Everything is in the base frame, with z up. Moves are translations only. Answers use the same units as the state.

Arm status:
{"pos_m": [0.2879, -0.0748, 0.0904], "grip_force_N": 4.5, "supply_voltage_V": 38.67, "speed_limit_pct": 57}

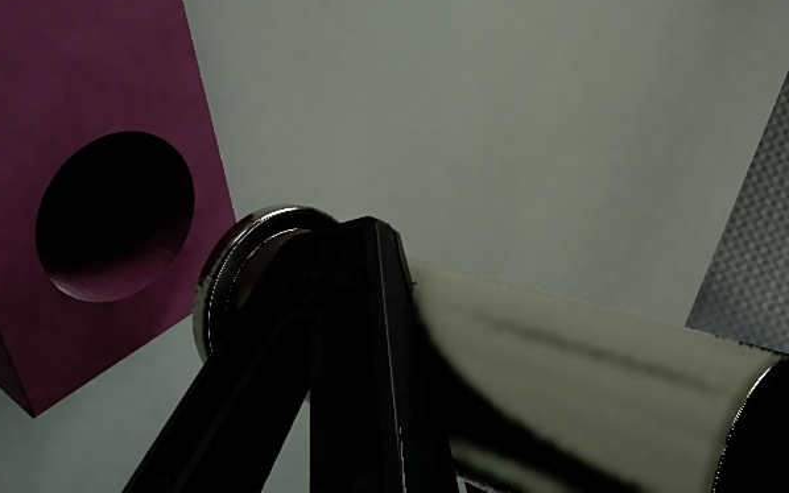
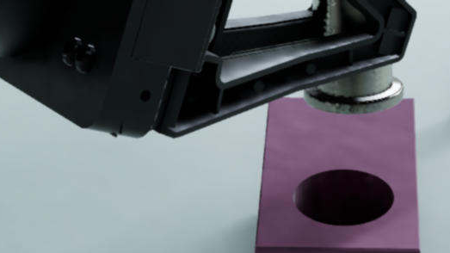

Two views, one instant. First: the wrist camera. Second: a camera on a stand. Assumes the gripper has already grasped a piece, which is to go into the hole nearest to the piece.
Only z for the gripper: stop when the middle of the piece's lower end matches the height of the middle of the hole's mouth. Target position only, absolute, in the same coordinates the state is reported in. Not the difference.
[0.2879, -0.0748, 0.0582]
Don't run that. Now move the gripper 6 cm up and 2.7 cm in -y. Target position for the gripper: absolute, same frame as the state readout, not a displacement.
[0.2879, -0.1018, 0.1504]
